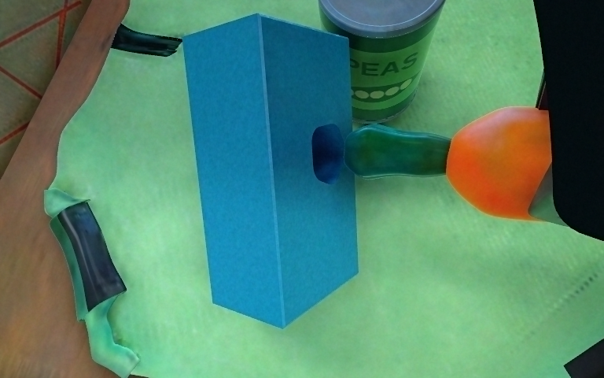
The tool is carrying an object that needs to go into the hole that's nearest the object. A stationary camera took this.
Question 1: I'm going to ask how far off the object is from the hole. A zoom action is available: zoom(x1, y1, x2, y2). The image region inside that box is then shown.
zoom(190, 0, 530, 340)
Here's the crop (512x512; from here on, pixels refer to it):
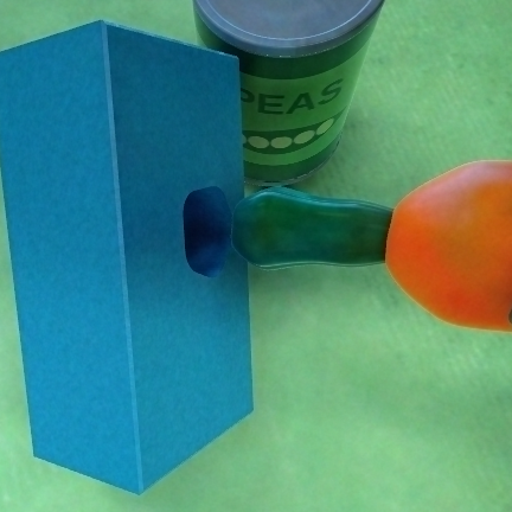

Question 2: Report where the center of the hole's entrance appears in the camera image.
(208, 230)

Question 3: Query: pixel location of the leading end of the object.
(236, 225)

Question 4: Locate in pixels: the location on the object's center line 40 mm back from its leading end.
(449, 241)

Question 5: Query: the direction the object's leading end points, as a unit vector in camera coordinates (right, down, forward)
[-0.90, -0.11, 0.43]

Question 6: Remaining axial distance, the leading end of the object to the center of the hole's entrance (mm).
2.1 mm

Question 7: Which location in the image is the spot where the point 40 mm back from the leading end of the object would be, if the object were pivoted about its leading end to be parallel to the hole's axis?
(446, 223)

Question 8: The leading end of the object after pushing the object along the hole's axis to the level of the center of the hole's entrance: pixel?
(228, 225)

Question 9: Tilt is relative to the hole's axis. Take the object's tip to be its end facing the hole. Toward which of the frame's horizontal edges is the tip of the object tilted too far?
Toward the top edge

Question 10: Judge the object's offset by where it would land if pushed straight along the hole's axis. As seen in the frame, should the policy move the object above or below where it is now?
Below

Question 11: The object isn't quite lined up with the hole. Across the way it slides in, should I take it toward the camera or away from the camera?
toward

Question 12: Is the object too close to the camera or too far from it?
Too far

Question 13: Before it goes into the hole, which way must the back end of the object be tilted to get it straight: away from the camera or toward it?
The back end must be tilted 11° toward the camera.

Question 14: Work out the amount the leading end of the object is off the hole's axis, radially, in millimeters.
7.4 mm
